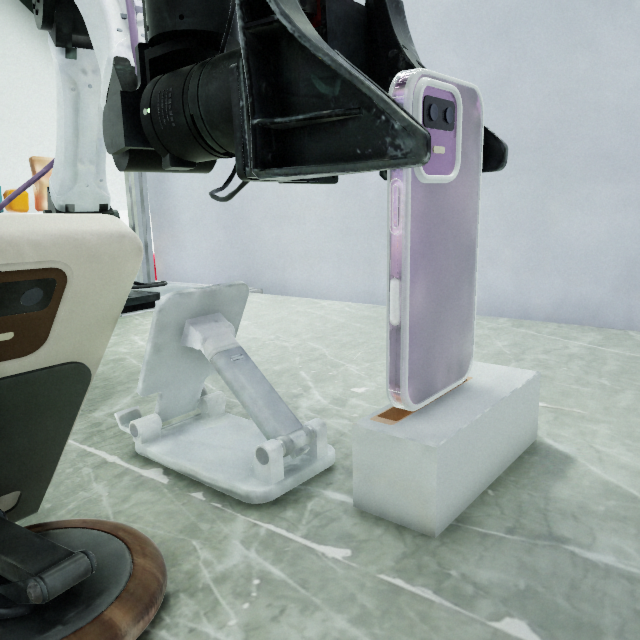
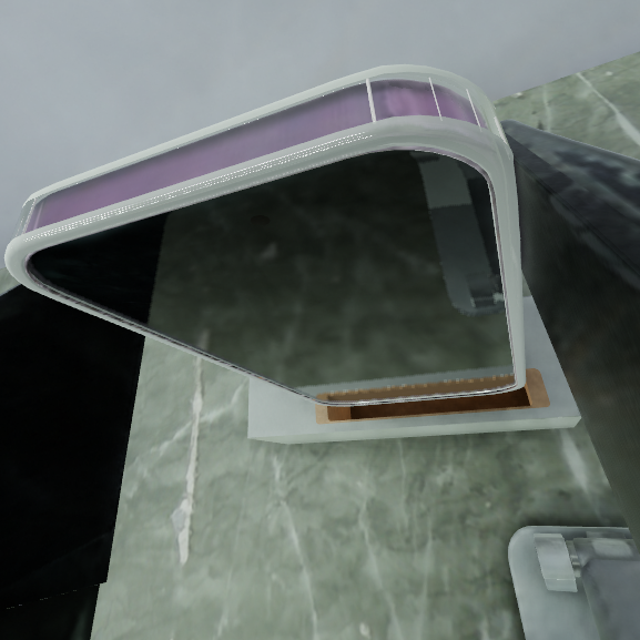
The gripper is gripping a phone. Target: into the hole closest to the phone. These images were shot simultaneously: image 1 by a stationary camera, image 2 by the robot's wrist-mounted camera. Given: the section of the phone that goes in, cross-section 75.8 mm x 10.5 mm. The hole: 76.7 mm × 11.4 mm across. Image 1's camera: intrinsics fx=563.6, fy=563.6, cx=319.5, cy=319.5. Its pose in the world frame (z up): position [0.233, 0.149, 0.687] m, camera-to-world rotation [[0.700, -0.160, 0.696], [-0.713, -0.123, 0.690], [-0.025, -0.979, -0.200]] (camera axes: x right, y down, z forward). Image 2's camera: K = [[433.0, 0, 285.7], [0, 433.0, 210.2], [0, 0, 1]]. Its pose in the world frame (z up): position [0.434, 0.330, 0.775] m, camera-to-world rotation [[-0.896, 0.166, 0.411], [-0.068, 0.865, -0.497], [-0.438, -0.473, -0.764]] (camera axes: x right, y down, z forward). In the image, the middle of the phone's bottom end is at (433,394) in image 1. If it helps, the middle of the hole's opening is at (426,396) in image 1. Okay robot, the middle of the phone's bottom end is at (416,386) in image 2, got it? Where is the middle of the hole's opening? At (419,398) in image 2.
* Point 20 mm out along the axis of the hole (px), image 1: (426,359)
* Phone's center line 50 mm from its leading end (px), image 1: (435,298)
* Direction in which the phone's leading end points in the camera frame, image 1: [0.02, 0.98, 0.22]
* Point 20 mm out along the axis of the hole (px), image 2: (407,390)
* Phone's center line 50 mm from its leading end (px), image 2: (383,357)
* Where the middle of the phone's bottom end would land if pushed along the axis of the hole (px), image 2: (417,387)
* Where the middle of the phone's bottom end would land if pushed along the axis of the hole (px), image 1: (433,397)
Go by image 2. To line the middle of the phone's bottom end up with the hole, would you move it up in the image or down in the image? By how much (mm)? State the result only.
Down, 4 mm
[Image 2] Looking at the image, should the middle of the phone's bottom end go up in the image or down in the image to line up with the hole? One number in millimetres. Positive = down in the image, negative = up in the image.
4
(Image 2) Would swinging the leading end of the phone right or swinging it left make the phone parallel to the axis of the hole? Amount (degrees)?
Right, 1°
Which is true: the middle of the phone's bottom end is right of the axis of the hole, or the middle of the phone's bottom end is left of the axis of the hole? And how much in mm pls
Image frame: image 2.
0 mm
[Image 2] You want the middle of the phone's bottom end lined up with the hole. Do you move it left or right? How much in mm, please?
0 mm
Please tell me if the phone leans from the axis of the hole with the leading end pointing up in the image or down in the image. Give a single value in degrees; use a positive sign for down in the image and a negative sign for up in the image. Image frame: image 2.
1
